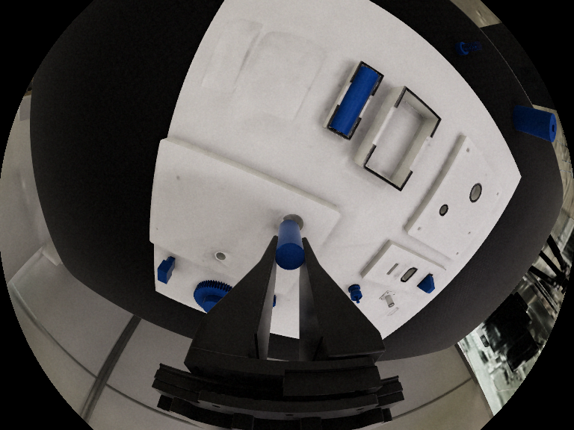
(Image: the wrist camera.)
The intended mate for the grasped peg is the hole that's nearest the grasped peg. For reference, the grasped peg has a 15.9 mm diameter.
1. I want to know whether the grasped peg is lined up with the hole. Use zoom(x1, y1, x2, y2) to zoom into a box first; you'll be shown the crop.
zoom(260, 190, 380, 310)
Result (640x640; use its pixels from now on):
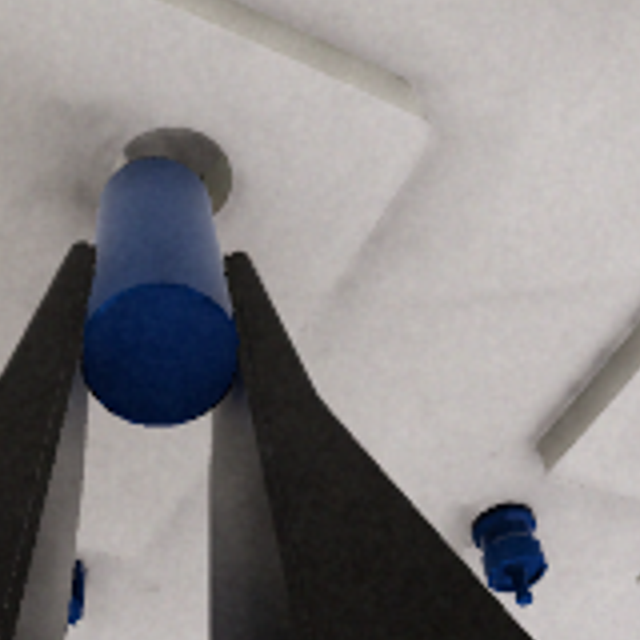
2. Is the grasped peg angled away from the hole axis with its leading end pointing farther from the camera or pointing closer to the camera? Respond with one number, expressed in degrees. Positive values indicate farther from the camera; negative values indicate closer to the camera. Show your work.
Leading end at [154, 209]
30 mm back along its center line: [157, 287]
If it were straight, that would be at [152, 347]
The difference has a component of 53.4 px closer to the camera
At about 6.7 px/mm, that's 53.4 / 6.7 = 8.0 mm
Its tail end leans asin(8.0 / 30) = 15° that way, so its leading end points farther from the camera
Answer: 15
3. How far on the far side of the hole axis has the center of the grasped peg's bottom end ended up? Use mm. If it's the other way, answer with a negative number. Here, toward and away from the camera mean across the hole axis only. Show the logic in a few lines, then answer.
Leading end at [154, 209], hole at [172, 180]
Gap along the axis ≈ 4.2 mm
Pushed straight in, it lands at [154, 194]
Its miss has a component of 13.7 px farther from the camera
Scale that way ≈ 5.91 px/mm
Offset = 13.7 / 5.91 = 2.3 mm
Answer: 2.3
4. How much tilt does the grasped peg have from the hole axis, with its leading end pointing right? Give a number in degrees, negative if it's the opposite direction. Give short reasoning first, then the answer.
Leading end at [154, 209]
30 mm back along its center line: [157, 287]
If it were straight, that would be at [152, 347]
The difference has a component of 4.8 px right
At about 8.61 px/mm, that's 4.8 / 8.61 = 0.6 mm
Its tail end leans asin(0.6 / 30) = 1° that way, so its leading end points left
Answer: -1
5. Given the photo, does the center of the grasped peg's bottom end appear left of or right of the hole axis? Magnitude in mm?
2.5 mm left
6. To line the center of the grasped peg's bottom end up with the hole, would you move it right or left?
Right
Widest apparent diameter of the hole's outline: 120 px
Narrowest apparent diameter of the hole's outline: 102 px
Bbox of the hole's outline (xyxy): [112, 128, 231, 230]
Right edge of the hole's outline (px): [232, 180]
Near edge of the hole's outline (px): [172, 127]
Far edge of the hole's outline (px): [171, 230]
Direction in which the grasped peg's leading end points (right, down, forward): [0.00, -0.23, 0.97]
